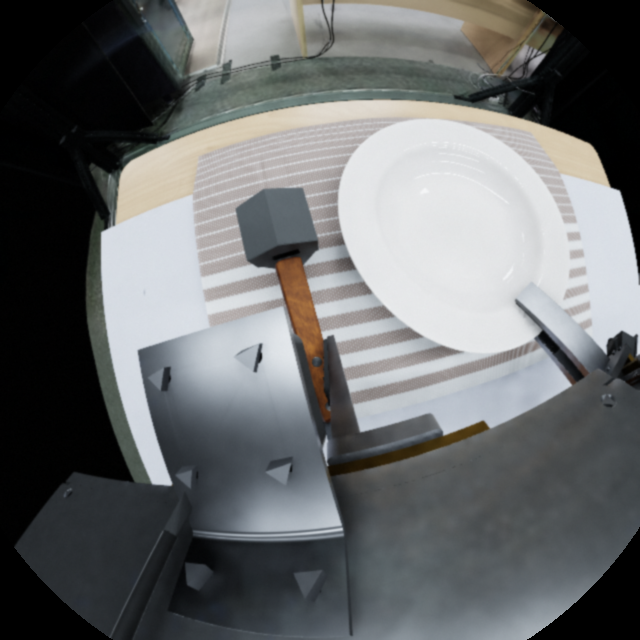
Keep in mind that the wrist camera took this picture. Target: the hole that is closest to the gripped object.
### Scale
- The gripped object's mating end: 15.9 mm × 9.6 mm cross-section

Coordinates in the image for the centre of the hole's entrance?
(285,255)
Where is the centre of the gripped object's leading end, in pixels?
(286,260)
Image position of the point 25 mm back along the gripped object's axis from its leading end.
(298,301)
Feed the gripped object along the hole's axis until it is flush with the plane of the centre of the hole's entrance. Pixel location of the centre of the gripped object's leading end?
(285,255)
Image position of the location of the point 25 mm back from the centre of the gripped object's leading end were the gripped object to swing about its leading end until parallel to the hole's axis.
(297,301)
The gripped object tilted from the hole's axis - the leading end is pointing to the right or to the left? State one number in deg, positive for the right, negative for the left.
-1
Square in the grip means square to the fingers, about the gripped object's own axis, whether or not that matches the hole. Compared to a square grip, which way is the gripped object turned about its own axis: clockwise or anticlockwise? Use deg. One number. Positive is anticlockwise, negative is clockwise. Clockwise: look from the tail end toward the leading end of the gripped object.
-11
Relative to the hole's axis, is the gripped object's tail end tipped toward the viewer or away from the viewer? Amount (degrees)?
1° toward
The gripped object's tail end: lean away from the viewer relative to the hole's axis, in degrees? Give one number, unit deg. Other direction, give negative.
-1
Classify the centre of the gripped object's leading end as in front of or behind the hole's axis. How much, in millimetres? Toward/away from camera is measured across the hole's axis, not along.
Unclear from this view: somewhere between 4.0 mm in front and 6.0 mm behind. I'd look again from closer, or from another side.
